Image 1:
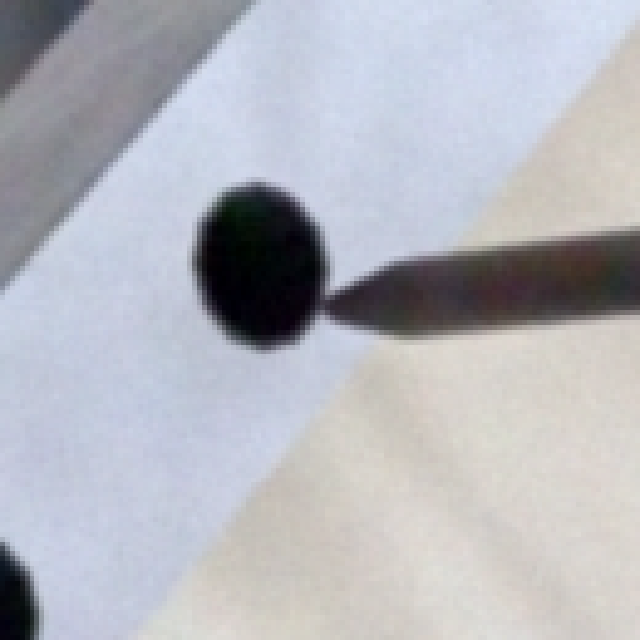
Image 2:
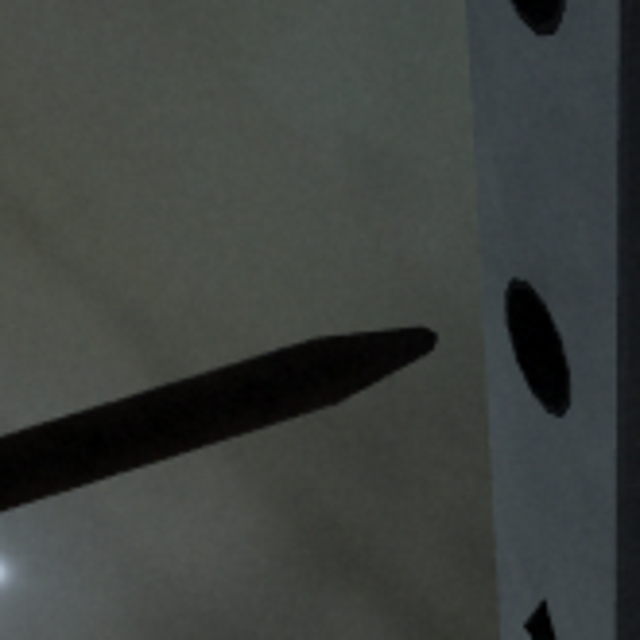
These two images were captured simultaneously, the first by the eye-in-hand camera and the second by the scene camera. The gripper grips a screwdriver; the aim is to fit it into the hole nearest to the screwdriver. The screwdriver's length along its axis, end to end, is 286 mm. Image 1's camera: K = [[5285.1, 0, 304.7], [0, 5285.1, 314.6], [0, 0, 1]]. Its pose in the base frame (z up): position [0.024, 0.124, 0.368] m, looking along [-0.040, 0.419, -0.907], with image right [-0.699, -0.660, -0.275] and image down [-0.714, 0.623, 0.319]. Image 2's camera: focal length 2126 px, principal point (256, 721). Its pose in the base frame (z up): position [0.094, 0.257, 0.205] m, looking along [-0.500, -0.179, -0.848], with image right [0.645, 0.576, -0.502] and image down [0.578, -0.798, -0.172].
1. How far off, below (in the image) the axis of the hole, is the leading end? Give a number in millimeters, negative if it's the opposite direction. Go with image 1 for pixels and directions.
3.4
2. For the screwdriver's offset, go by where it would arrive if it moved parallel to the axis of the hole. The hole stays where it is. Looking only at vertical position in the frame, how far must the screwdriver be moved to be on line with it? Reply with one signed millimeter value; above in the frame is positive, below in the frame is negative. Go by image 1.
+3.4 mm
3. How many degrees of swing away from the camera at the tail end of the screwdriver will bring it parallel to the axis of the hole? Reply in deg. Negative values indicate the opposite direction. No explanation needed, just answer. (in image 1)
4
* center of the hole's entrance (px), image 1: (261, 266)
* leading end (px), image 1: (328, 309)
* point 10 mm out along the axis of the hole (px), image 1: (357, 248)
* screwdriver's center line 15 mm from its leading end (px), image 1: (467, 292)
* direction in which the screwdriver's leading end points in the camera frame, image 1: [-0.54, 0.07, 0.84]
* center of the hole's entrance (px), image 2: (537, 348)
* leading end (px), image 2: (439, 335)
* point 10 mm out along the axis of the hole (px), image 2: (412, 395)
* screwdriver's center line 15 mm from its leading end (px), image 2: (248, 395)
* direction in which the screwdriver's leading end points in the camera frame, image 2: [0.92, -0.32, 0.22]
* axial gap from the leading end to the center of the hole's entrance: 6.5 mm
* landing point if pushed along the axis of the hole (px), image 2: (520, 305)
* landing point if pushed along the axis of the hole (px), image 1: (267, 320)
